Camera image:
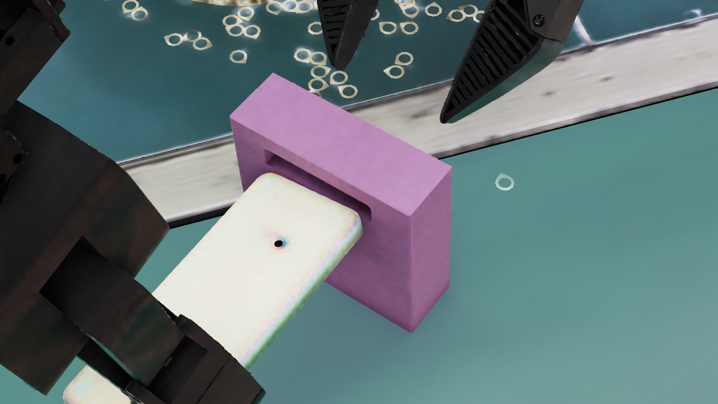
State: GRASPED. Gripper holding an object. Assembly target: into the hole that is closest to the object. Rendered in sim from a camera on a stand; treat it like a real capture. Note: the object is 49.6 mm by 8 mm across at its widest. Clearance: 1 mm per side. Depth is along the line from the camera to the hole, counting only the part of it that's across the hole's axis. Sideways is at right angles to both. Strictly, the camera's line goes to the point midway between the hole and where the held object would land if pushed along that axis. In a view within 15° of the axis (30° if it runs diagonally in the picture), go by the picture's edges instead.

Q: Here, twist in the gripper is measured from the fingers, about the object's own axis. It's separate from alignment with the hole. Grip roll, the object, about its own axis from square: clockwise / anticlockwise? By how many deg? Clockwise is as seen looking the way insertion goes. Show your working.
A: Across its leading end, its midline runs from (271, 175) to (363, 218)
Square in the fingers, that would run from (270, 170) to (363, 222)
So it's rolled about 7° anticlockwise
Answer: anticlockwise, 7°
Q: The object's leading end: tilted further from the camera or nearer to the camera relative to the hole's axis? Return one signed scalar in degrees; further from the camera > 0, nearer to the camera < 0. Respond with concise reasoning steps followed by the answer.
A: If it were straight, the object would be seen about 63° from end-on
It's seen about 64° from end-on
Its back end leans 64 - 63 = 1° further from the camera, so its leading end points nearer to the camera
Answer: -1
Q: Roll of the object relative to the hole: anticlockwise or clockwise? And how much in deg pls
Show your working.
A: Across its leading end, its midline runs from (271, 175) to (363, 218)
Matched to the hole, that would run from (270, 170) to (363, 222)
So it's rolled about 7° anticlockwise
Answer: anticlockwise, 7°
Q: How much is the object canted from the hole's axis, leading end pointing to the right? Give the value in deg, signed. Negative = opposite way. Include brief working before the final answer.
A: Leading end at (316, 196)
50 mm back along its center line: (236, 287)
If it were straight, that would be at (235, 284)
The difference has a component of 2.6 px to the right
At about 2.69 px/mm, that's 2.6 / 2.69 = 1.0 mm
Its back end leans asin(1.0 / 50) = 1° that way, so its leading end points to the left
Answer: -1
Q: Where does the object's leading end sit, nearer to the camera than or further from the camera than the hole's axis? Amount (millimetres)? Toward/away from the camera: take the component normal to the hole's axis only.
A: further, 6.6 mm
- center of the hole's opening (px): (316, 184)
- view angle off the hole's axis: 63°
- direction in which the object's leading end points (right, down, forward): [0.58, -0.68, 0.45]
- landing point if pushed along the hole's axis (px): (317, 195)
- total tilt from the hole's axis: 2°
